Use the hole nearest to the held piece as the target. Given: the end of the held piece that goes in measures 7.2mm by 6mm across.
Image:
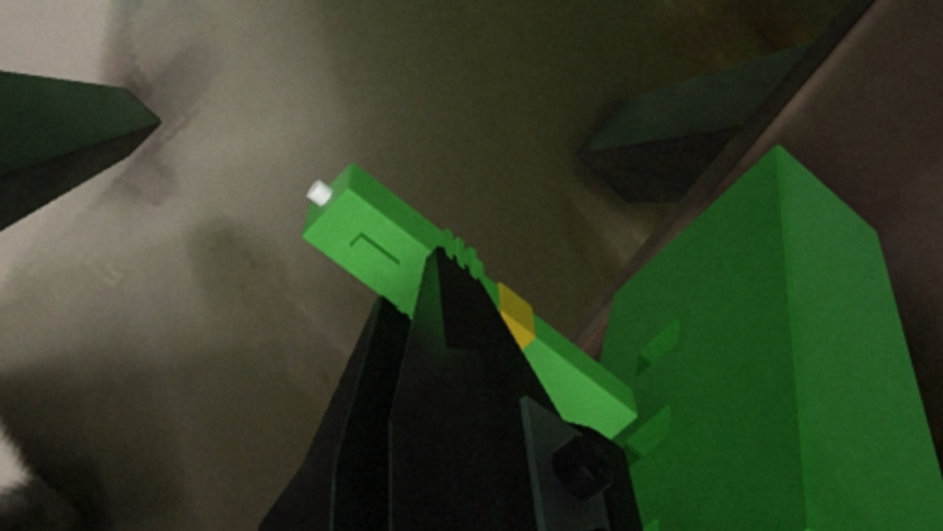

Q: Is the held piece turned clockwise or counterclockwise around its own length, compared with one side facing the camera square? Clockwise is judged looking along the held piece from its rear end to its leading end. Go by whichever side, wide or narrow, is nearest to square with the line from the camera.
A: Clockwise
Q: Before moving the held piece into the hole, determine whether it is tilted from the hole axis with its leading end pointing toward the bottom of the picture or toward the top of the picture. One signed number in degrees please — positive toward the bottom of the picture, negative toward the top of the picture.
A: -3
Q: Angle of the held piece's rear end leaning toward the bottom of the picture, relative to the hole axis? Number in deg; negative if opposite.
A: 3
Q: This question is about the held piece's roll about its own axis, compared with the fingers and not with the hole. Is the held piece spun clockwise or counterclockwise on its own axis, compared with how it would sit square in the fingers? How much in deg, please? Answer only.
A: Counterclockwise, 3 degrees
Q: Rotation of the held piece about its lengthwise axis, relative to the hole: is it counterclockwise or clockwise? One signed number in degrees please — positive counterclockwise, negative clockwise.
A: 5
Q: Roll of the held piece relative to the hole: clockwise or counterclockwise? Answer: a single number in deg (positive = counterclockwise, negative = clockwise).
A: 5
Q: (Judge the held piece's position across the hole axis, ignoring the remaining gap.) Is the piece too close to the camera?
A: No.
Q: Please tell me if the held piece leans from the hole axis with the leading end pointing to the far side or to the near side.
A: Far side
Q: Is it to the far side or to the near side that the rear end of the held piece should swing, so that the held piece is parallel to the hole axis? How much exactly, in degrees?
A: Far side, 13 degrees
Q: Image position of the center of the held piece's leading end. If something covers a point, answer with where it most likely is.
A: [617, 419]
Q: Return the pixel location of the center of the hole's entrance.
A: [645, 438]
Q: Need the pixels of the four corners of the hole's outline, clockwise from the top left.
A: [624, 440], [671, 401], [668, 435], [619, 476]
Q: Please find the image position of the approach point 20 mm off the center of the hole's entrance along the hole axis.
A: [532, 340]
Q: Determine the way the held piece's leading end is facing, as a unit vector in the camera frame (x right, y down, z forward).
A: [0.74, 0.60, 0.30]
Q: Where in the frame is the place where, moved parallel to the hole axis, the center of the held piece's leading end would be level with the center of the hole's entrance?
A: [639, 437]
